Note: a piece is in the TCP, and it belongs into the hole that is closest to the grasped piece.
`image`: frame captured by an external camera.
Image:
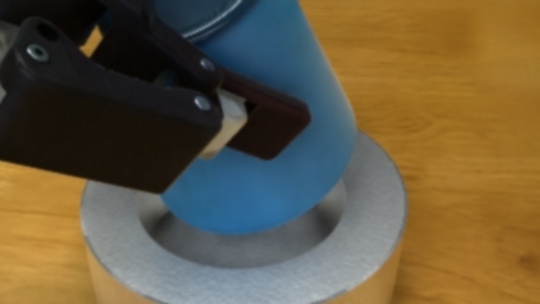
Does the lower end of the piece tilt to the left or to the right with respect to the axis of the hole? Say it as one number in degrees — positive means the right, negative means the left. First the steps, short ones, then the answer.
Lower end at (250,146)
50 mm back along its center line: (211,55)
If it were straight, that would be at (250,27)
The difference has a component of 39.5 px to the left
At about 3.05 px/mm, that's 39.5 / 3.05 = 13.0 mm
Its back end leans asin(13.0 / 50) = 15° that way, so its lower end points to the right
Final answer: 15

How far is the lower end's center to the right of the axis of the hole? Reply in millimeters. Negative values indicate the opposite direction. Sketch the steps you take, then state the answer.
Lower end at (250,146), hole at (238,193)
Gap along the axis ≈ 15.3 mm
Pushed straight in, it lands at (250,177)
Its miss has a component of 12.0 px to the right
Scale that way ≈ 2.61 px/mm
Offset = 12.0 / 2.61 = 4.6 mm
Final answer: 4.6

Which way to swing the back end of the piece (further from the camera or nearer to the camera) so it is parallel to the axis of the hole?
further

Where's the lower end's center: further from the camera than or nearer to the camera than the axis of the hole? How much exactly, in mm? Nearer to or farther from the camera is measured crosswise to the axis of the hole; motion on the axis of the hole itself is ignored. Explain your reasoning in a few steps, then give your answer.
Lower end at (250,146), hole at (238,193)
Gap along the axis ≈ 15.3 mm
Pushed straight in, it lands at (250,177)
Its miss has a component of 15.7 px further from the camera
Scale that way ≈ 1.7 px/mm
Offset = 15.7 / 1.7 = 9.2 mm
Final answer: further, 9.2 mm

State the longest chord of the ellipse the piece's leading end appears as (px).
211 px

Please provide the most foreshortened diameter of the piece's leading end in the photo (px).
157 px

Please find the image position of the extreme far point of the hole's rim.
(238,130)

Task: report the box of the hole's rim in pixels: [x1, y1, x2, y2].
[136, 130, 345, 268]

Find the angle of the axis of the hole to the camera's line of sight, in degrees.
49°

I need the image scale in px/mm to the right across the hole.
2.6

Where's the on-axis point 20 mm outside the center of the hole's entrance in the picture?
(238,152)

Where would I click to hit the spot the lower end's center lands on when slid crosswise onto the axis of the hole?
(238,162)
